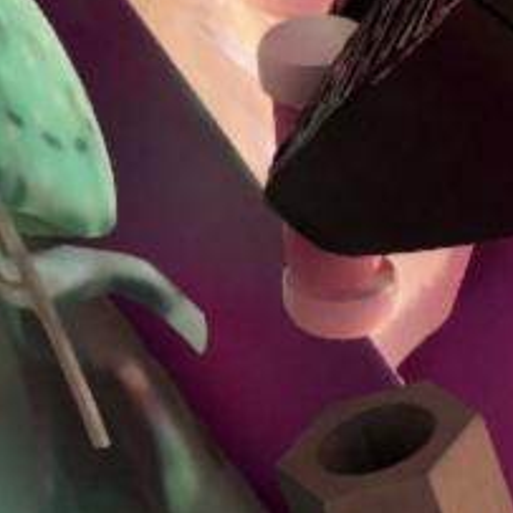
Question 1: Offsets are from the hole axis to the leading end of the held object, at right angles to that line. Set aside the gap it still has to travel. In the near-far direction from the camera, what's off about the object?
It's too near the camera.
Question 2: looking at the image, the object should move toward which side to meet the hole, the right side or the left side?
the left side
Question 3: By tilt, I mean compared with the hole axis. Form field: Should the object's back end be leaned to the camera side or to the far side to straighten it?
The back end should be leaned 5.5° to the far side.
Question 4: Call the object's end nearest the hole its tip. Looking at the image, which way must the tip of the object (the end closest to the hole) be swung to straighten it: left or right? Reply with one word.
right
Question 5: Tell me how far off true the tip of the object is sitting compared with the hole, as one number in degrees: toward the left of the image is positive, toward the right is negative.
14.6°
